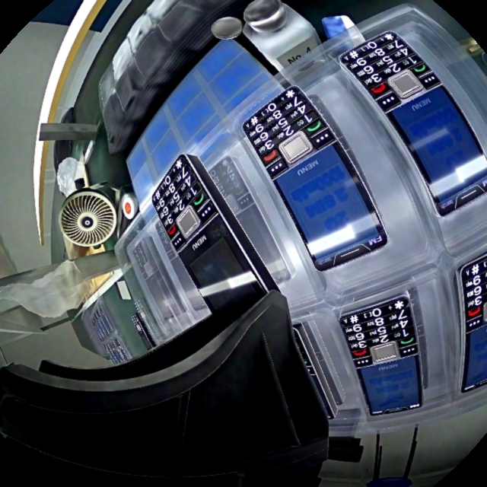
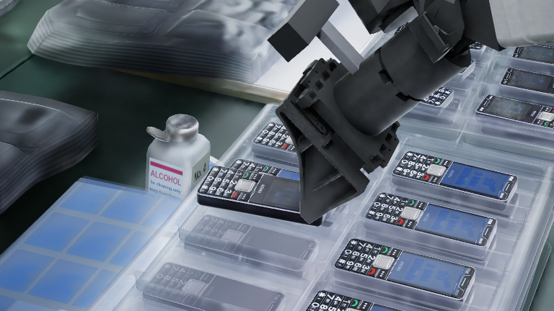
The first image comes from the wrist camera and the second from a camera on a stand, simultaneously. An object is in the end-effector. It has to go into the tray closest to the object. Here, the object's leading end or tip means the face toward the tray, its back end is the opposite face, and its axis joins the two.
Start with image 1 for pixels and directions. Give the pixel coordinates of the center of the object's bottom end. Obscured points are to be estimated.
(217, 243)
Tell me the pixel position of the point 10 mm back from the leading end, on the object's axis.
(206, 246)
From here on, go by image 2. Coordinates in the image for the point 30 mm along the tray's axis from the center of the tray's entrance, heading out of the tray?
(264, 193)
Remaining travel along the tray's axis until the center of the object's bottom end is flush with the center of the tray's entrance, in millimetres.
20.3 mm
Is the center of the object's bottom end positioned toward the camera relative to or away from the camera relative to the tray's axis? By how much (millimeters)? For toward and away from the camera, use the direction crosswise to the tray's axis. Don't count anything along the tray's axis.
Away, 0.4 mm
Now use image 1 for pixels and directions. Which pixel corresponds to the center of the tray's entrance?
(233, 237)
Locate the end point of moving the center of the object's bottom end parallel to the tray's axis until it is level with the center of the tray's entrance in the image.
(234, 237)
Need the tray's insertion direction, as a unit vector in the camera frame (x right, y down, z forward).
[0.54, -0.21, 0.82]
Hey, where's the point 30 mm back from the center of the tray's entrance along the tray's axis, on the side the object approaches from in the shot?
(206, 246)
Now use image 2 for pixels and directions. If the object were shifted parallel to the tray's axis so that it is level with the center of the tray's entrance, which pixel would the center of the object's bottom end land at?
(264, 221)
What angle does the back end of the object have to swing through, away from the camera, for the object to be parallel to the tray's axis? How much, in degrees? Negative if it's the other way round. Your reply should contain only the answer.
0.7
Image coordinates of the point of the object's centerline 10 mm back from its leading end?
(265, 193)
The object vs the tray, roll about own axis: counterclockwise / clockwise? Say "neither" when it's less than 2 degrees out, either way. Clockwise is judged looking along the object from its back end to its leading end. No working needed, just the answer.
Counterclockwise
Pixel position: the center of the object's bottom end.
(265, 202)
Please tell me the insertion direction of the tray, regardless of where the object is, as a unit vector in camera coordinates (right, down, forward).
[-0.03, 0.86, 0.51]
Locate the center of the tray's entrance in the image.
(263, 221)
